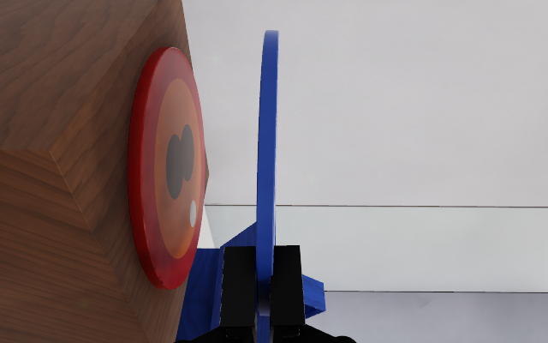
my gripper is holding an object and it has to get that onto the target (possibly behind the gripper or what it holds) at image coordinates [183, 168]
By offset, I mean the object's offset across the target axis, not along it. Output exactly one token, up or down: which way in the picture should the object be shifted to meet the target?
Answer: up
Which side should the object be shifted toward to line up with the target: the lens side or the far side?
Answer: the far side
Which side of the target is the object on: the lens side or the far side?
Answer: the lens side
